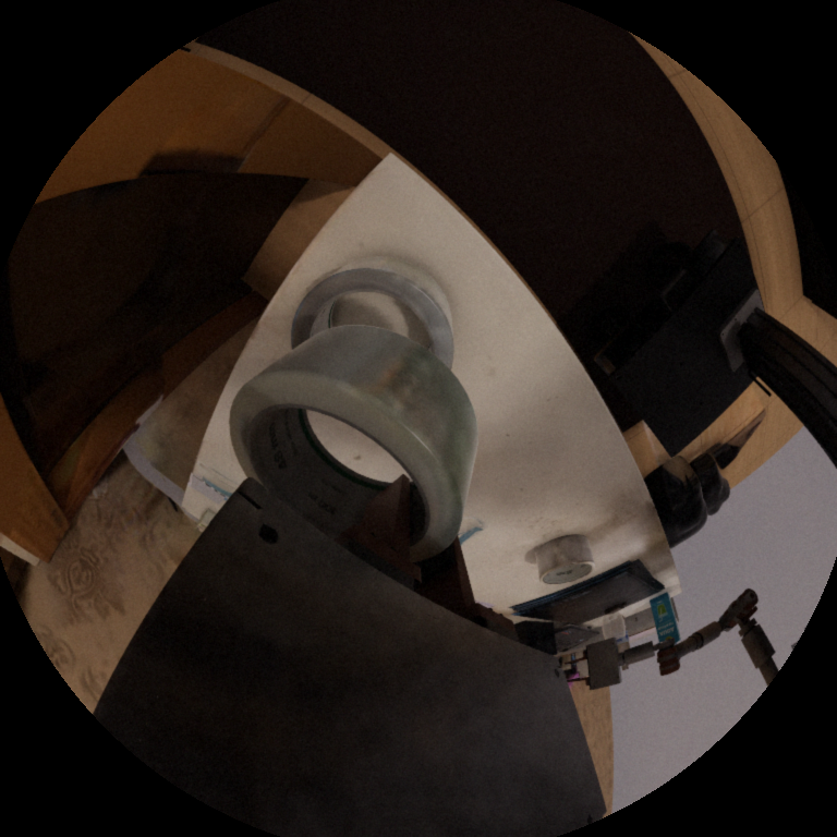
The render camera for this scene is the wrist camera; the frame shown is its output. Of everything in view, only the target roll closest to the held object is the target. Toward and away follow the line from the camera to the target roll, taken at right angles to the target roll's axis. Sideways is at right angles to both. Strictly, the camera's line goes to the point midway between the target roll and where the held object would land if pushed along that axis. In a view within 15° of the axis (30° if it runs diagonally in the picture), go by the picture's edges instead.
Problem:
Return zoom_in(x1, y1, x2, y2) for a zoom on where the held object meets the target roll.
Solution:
zoom_in(160, 170, 580, 590)
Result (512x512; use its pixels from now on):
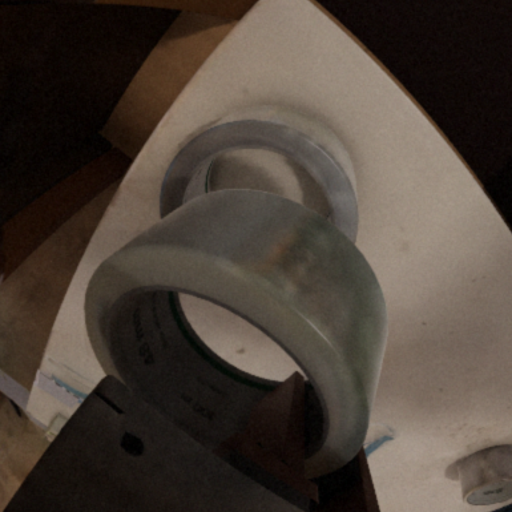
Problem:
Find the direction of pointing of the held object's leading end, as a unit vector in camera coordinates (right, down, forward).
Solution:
[0.27, -0.56, 0.78]
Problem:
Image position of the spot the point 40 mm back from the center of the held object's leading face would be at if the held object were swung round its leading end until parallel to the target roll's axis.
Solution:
(237, 389)
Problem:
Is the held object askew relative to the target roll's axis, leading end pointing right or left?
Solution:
Right
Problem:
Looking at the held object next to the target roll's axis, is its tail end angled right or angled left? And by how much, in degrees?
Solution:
Left, 12°
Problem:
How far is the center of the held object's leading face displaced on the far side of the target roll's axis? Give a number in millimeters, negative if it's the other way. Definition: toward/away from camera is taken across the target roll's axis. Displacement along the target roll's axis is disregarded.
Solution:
11.5
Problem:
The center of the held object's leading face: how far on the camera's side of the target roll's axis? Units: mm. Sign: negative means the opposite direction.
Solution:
-11.5
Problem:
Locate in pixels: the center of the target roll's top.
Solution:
(253, 223)
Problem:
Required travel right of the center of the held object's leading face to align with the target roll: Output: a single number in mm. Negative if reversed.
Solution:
-15.9
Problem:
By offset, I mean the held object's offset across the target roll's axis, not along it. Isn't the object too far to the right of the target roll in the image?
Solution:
Yes
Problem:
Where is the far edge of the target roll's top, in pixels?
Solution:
(229, 298)
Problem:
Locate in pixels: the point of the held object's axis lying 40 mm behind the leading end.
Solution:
(214, 380)
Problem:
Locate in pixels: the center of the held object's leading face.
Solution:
(258, 313)
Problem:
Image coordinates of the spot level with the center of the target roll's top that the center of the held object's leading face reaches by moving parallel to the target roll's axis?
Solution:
(276, 252)
